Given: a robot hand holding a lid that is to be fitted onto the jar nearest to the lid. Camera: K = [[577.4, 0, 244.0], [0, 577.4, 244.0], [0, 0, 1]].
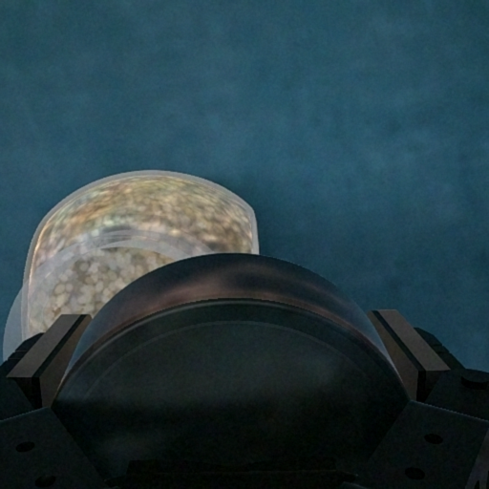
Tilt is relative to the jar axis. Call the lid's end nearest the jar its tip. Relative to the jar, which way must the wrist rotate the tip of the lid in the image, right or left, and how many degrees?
Right, 6 degrees
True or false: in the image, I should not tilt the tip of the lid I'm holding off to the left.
True
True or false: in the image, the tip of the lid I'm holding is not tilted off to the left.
False
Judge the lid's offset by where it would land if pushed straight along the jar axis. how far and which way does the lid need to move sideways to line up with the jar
26.3 mm left
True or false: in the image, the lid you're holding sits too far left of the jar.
False
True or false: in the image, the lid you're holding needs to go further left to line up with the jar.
True
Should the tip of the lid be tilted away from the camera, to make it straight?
Yes
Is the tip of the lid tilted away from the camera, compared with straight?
No
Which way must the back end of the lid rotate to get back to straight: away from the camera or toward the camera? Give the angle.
Toward the camera, 13°
